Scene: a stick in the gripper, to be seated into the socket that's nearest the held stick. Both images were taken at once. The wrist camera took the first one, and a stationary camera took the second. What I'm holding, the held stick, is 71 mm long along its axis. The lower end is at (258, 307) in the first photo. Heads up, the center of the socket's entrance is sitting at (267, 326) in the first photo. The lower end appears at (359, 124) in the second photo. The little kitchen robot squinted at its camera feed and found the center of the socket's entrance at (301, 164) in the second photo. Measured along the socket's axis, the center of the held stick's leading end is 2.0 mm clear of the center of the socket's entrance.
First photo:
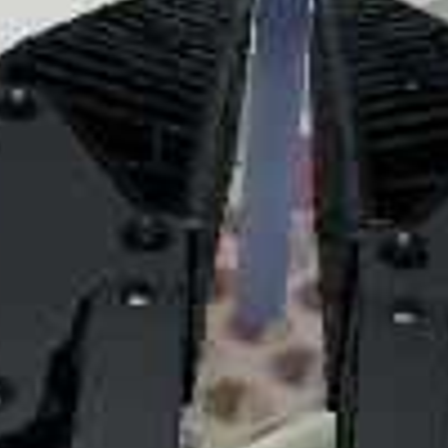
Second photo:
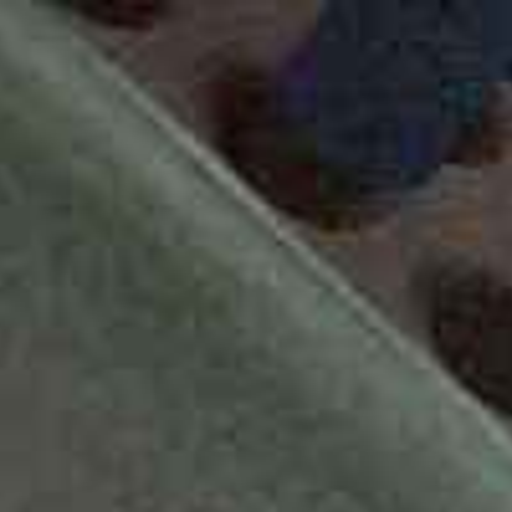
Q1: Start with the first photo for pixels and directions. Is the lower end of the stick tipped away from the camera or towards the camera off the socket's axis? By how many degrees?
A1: Towards, 2 deg
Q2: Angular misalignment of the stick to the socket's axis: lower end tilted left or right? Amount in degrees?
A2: 0 deg
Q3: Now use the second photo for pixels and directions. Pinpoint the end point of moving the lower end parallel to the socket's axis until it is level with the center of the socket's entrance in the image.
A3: (341, 153)
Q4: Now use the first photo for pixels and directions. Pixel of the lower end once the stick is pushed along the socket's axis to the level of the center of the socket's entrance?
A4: (258, 315)
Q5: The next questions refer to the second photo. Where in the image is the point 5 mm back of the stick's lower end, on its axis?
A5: (408, 51)
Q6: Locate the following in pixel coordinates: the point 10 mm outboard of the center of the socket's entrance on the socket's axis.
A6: (394, 11)
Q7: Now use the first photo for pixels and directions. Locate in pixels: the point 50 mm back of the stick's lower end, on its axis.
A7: (278, 68)
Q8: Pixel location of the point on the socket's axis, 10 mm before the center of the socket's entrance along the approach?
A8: (271, 286)
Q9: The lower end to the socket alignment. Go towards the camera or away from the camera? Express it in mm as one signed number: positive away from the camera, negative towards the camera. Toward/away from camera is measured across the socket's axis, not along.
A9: -2.7
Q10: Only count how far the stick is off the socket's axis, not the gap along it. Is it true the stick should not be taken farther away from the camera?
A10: Yes
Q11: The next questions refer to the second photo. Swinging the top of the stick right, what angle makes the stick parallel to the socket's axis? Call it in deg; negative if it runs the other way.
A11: -2
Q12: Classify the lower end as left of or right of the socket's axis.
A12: Right
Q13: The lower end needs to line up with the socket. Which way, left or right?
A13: Left
